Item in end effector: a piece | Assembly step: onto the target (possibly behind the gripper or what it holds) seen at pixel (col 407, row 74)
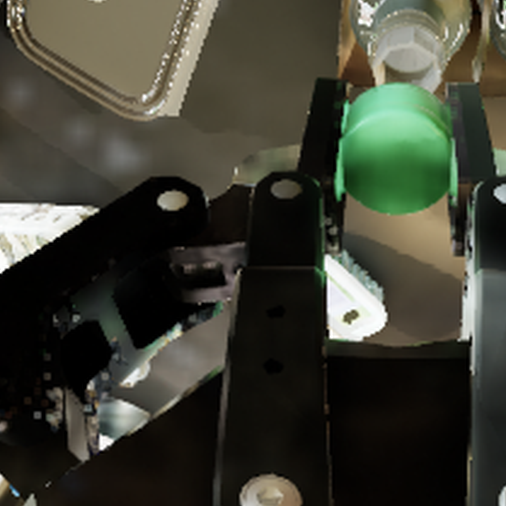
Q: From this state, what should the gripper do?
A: Swing the piece's tail end 3° further from the camera, pivoting on its leading end. Then guide it straight on.
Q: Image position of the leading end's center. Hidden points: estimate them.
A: (397, 131)
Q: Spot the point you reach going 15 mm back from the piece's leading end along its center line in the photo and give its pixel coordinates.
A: (397, 159)
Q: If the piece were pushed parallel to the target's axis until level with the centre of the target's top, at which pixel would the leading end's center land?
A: (401, 73)
